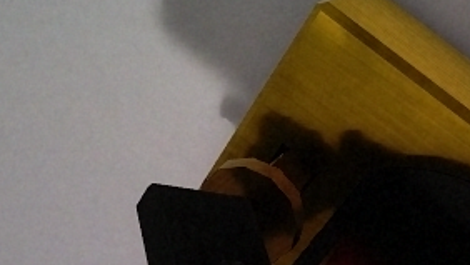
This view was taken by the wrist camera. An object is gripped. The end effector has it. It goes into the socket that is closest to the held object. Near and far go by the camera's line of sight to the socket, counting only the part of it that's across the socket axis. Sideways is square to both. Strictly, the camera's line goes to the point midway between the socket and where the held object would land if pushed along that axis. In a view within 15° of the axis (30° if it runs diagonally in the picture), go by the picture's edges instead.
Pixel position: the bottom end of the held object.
[292, 167]
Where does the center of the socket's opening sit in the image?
[289, 173]
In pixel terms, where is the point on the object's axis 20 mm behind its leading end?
[259, 202]
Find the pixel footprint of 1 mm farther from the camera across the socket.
3.2
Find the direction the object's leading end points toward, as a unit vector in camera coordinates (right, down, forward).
[0.41, -0.41, 0.81]
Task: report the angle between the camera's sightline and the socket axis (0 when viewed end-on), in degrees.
34°
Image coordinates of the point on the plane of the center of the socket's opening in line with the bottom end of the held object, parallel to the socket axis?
[295, 164]
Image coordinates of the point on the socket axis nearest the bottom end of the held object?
[286, 175]
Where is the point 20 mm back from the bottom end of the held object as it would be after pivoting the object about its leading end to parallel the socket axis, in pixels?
[259, 202]
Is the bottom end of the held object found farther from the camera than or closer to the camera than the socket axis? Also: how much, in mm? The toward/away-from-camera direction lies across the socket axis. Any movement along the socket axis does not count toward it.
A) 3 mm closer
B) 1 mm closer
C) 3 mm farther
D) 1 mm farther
A
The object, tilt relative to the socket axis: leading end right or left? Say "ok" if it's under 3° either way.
ok
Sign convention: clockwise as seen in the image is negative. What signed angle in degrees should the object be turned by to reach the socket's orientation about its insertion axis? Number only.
13
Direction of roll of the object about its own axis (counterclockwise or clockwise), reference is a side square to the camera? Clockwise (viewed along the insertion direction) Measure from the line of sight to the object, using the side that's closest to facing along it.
clockwise
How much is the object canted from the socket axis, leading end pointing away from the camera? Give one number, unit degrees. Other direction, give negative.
0
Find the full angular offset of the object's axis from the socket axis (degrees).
0°
